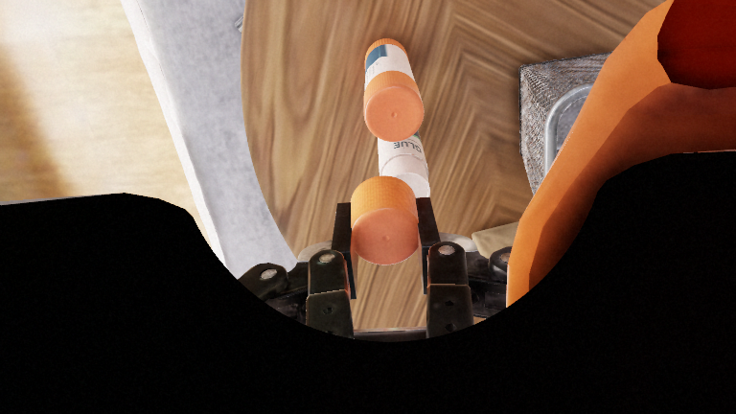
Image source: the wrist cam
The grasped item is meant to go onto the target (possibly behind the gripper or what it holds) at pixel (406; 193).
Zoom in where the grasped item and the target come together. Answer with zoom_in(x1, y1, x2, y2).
zoom_in(300, 90, 480, 270)
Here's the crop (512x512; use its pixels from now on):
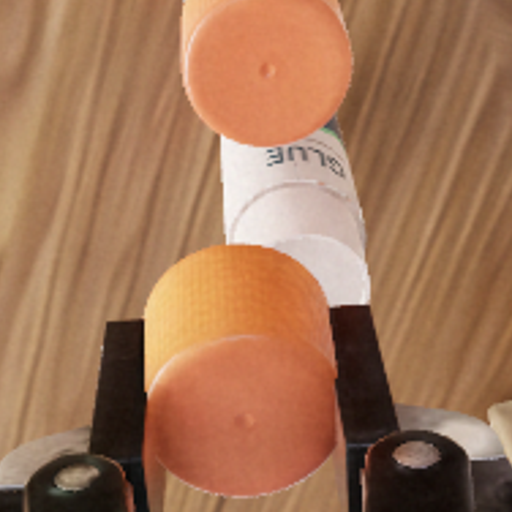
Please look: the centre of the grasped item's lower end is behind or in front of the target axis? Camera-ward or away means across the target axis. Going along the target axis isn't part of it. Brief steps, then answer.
Leading end at [237, 325], target at [303, 293]
Gap along the axis ≈ 38.0 mm
Pushed straight on, it lands at [230, 213]
Its miss has a component of 88.2 px toward the viewer
Scale that way ≈ 5.02 px/mm
Offset = 88.2 / 5.02 = 17.6 mm
=> In front
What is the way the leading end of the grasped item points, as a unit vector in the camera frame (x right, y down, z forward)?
[-0.01, -0.52, 0.85]
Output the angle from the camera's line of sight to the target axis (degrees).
30 deg
